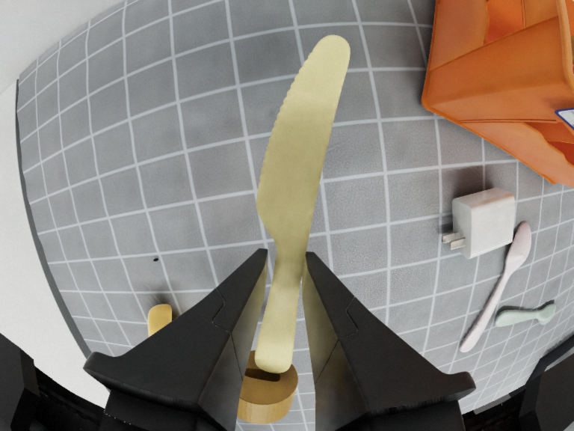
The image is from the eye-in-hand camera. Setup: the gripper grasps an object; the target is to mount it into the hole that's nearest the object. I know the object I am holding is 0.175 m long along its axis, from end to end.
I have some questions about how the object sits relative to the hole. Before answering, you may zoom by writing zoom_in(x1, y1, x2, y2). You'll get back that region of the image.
zoom_in(200, 210, 380, 390)
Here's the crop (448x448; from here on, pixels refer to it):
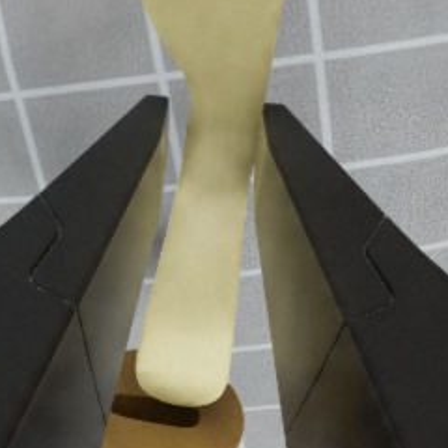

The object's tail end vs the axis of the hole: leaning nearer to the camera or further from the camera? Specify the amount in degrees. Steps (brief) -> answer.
If it were straight, the object would be seen about 39° from end-on
It's seen about 31° from end-on
Its tail end leans 39 - 31 = 8° nearer to the camera, so its leading end points further from the camera
Answer: Nearer, 8°

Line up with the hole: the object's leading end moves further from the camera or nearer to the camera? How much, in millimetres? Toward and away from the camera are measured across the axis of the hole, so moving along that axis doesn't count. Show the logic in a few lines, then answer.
Leading end at (177, 401), hole at (153, 410)
Gap along the axis ≈ 2.7 mm
Pushed straight in, it lands at (176, 407)
Its miss has a component of 5.5 px further from the camera
Scale that way ≈ 2.88 px/mm
Offset = 5.5 / 2.88 = 1.9 mm
Answer: Nearer, 1.9 mm
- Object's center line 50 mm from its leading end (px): (196, 277)
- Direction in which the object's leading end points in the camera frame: [-0.12, 0.91, 0.40]
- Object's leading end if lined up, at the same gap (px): (154, 404)
